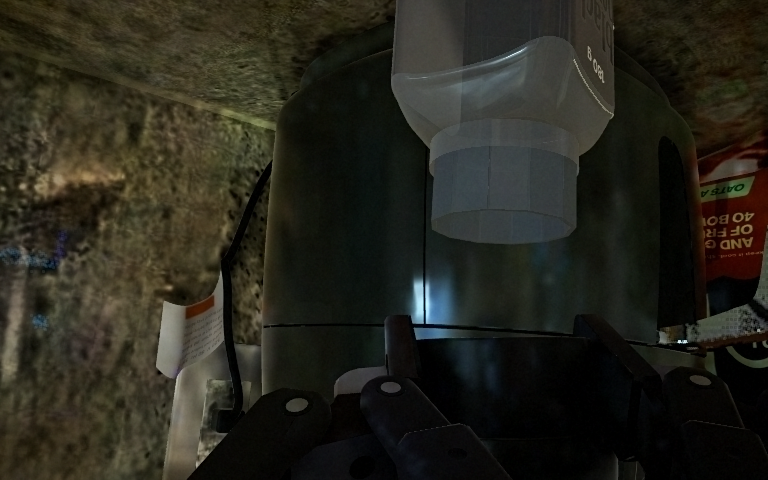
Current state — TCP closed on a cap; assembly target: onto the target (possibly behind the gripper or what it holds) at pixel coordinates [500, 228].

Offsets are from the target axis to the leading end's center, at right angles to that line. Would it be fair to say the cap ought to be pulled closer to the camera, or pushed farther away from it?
pushed
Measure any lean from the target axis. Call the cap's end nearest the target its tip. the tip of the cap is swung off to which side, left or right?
left
